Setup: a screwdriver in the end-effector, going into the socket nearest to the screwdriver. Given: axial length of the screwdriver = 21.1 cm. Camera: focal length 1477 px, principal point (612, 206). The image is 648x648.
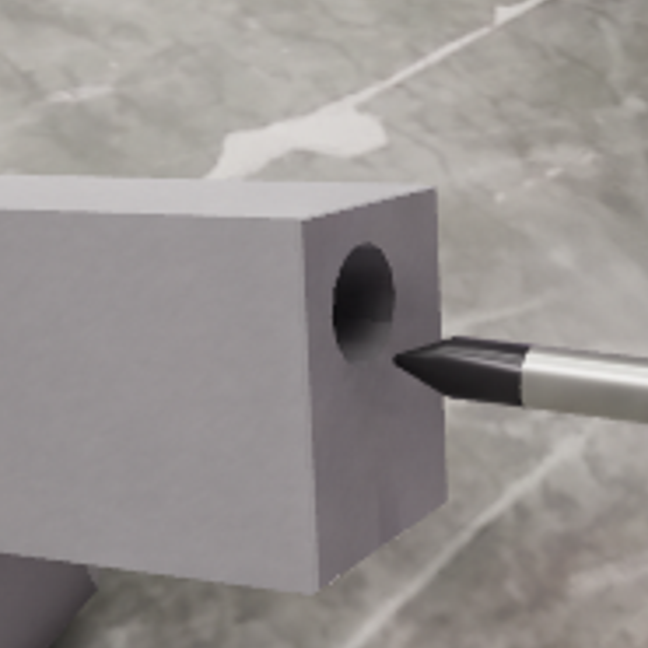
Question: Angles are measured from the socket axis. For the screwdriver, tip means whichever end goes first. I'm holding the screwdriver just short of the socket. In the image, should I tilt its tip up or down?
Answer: Down
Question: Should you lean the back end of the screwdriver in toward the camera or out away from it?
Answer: toward
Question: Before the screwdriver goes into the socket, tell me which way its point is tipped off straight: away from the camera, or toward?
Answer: Toward
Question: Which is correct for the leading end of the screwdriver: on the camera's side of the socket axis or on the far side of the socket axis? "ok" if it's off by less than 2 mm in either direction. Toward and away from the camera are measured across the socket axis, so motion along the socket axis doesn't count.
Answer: ok
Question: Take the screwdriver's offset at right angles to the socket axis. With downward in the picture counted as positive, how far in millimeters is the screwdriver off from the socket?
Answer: +5 mm
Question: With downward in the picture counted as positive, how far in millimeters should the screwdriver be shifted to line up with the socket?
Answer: -5 mm
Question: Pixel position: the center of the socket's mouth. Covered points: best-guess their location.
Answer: (364, 305)
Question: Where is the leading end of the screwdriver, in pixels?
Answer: (395, 359)
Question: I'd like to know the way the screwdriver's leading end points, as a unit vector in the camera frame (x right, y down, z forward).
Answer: [-0.95, -0.08, 0.30]
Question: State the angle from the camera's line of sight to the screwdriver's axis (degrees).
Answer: 65
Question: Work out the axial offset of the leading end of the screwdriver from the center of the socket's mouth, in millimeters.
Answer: 3
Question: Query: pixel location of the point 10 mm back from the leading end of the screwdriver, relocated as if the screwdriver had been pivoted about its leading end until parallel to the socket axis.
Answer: (490, 366)
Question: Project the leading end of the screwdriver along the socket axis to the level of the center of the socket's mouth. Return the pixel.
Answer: (365, 357)
